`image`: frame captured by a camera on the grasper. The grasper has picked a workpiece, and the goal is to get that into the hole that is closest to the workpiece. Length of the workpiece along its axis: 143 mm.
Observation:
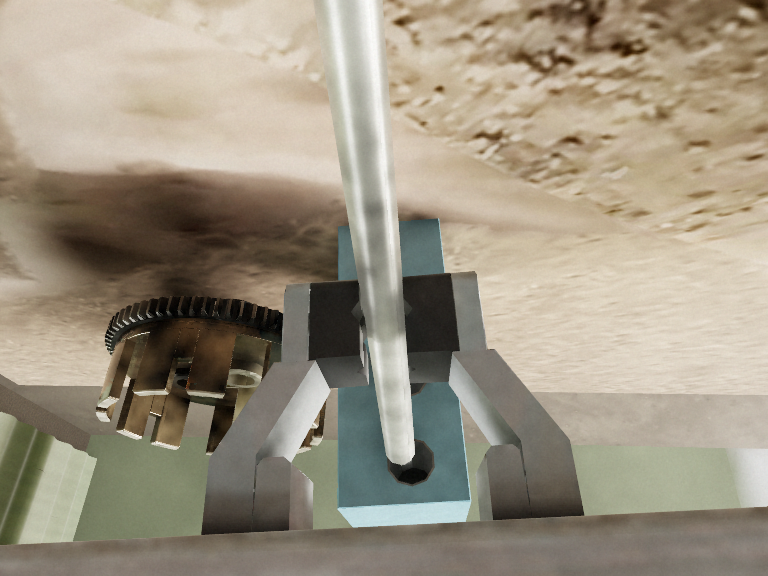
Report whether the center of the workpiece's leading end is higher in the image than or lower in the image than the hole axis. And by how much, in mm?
lower, 0.6 mm
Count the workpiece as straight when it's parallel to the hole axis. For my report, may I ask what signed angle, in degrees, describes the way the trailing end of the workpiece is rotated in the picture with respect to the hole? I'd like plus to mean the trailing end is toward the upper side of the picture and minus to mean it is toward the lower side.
+10°
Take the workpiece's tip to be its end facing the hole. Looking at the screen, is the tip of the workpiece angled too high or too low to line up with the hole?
Too low
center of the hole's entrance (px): [410, 461]
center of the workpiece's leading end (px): [400, 450]
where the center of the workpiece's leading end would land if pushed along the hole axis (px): [403, 463]
